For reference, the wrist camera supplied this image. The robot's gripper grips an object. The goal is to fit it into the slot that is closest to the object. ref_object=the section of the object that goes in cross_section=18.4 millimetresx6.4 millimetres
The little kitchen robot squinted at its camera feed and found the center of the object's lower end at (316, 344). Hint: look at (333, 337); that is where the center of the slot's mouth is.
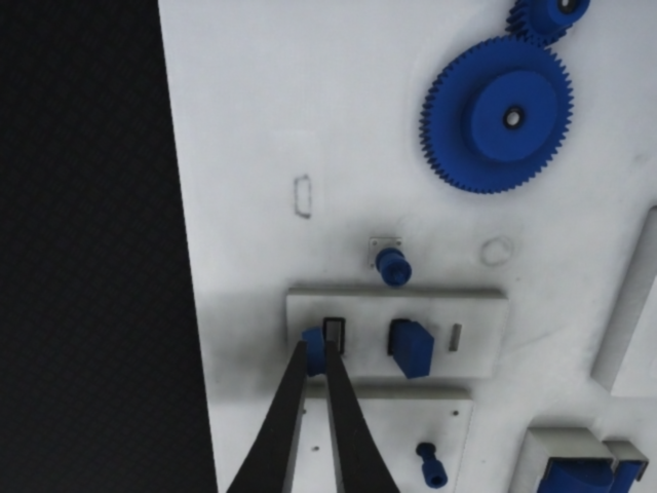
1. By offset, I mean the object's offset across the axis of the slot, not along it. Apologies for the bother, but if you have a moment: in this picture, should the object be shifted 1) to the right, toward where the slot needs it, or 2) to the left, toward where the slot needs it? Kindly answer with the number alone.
1
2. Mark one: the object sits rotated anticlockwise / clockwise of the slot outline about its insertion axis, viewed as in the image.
anticlockwise
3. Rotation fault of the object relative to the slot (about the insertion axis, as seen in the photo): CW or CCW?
CCW
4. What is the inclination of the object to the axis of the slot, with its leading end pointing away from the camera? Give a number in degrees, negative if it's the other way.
19.6
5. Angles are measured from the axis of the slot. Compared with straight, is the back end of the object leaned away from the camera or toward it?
Toward the camera
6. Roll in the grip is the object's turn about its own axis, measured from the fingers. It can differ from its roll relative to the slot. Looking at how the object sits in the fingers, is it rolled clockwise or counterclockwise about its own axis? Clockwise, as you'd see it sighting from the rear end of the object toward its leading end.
counterclockwise
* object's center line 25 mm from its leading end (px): (316, 362)
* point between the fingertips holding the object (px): (314, 344)
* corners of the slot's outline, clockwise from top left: (326, 321), (341, 321), (339, 352), (325, 352)
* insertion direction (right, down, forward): [-0.01, -0.30, 0.95]
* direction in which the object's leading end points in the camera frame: [-0.03, 0.04, 1.00]
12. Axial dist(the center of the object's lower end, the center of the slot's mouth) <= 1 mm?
no
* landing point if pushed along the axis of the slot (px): (317, 336)
